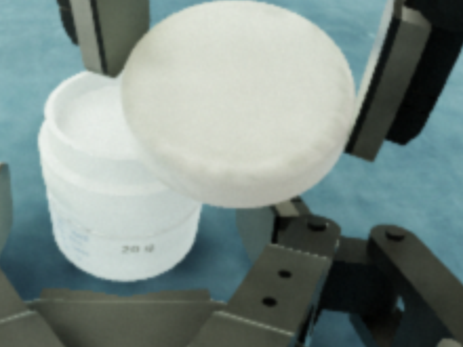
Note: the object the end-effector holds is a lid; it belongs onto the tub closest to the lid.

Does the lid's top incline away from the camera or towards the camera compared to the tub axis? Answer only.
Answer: Towards
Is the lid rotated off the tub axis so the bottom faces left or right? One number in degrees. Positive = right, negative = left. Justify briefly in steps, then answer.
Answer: Bottom at (237, 106)
10 mm back along its center line: (238, 79)
If it were straight, that would be at (243, 71)
The difference has a component of 5.1 px left
At about 4.29 px/mm, that's 5.1 / 4.29 = 1.2 mm
Its top leans asin(1.2 / 10) = 7° that way, so its bottom points right
Final answer: +7
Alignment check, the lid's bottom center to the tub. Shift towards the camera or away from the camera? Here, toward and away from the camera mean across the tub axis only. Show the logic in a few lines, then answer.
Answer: Bottom at (237, 106), tub at (126, 105)
Gap along the axis ≈ 9.2 mm
Pushed straight on, it lands at (232, 135)
Its miss has a component of 20.2 px towards the camera
Scale that way ≈ 2.26 px/mm
Offset = 20.2 / 2.26 = 8.9 mm
Final answer: Away
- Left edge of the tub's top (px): (47, 99)
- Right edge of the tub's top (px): (207, 113)
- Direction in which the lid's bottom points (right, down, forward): [0.13, 0.54, 0.83]
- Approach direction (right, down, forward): [-0.02, 0.77, 0.64]
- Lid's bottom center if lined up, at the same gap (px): (126, 76)
